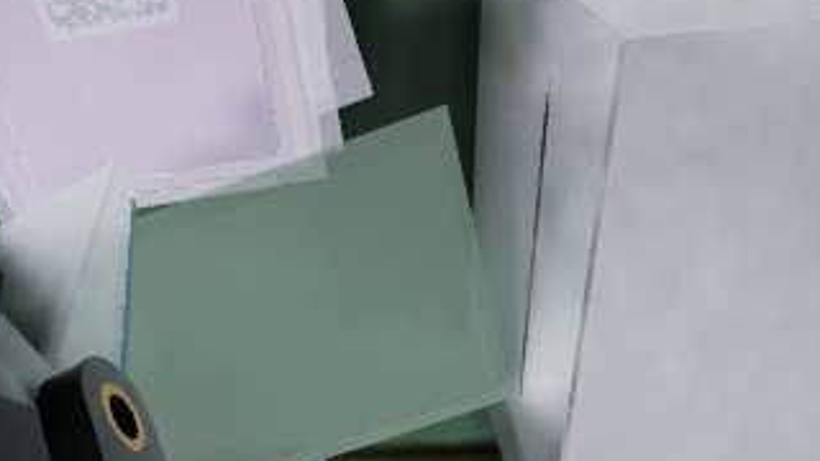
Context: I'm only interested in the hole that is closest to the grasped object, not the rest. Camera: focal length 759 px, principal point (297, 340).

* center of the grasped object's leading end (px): (483, 269)
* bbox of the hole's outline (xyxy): [519, 78, 549, 407]
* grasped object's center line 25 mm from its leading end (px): (352, 314)
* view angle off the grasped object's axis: 80°
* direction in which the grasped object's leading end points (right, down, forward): [0.94, -0.33, -0.09]
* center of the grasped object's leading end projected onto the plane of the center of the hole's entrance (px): (524, 266)
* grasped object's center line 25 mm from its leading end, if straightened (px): (345, 279)

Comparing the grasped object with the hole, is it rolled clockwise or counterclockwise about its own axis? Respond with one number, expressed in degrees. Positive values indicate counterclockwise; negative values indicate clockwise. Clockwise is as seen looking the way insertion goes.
1

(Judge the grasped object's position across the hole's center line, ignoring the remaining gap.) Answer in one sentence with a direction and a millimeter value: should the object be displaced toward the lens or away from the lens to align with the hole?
It should be displaced 5.4 mm toward the lens.

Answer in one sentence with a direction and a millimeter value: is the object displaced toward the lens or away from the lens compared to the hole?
It is displaced 5.4 mm away from the lens.

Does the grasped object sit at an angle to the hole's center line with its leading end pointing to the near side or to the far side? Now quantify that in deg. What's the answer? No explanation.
0°

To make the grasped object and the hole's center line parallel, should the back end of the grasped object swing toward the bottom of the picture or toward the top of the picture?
up

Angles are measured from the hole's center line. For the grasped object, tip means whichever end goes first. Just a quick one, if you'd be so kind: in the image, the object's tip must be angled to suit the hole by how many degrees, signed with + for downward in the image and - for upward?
+15°
